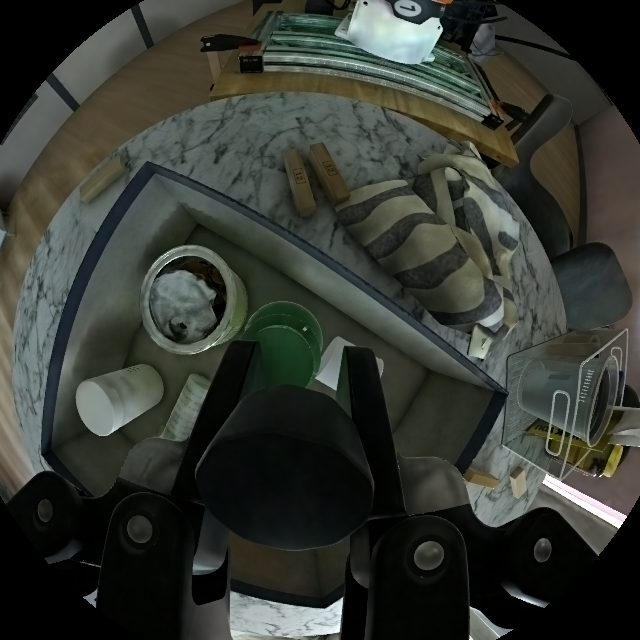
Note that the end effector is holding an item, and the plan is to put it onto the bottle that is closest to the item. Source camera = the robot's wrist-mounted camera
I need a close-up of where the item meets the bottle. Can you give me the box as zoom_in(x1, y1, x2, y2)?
zoom_in(140, 290, 380, 530)
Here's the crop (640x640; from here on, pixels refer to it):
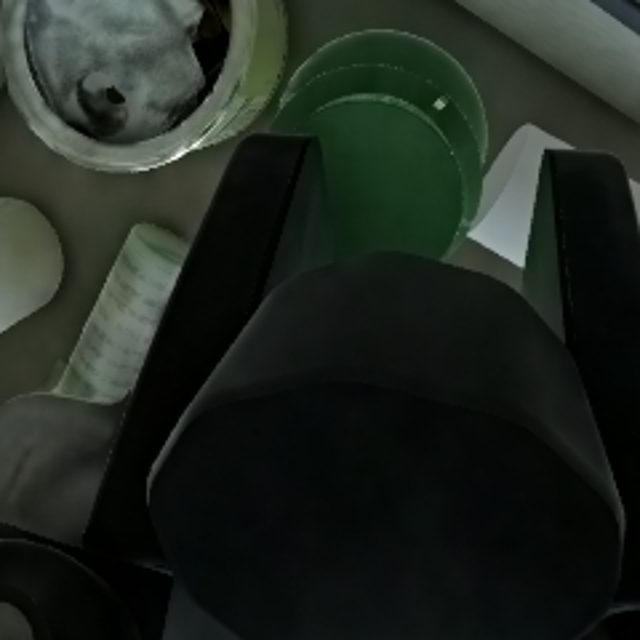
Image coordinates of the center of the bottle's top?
(364, 199)
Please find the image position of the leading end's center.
(404, 411)
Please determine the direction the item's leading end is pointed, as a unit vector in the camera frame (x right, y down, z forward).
[0.00, -0.10, 1.00]
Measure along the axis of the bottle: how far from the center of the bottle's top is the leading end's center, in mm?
Hard to tell from nearly end-on: about 23 to 34 mm. A side view would settle it.
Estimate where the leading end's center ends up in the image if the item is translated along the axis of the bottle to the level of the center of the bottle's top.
(399, 288)
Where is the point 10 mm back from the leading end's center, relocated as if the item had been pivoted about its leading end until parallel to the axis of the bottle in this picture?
(408, 499)
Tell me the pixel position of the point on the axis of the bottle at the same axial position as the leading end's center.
(343, 275)
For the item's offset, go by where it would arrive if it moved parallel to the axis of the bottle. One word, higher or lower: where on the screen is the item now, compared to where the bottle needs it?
lower
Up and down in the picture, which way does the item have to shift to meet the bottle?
Up
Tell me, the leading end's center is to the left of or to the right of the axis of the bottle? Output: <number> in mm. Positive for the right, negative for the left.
3
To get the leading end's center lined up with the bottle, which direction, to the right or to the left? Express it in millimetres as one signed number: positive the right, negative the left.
-3
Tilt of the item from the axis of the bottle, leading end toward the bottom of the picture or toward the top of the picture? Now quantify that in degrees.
up, 6°
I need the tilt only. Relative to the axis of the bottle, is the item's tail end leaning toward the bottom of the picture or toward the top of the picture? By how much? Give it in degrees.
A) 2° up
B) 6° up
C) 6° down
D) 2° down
C
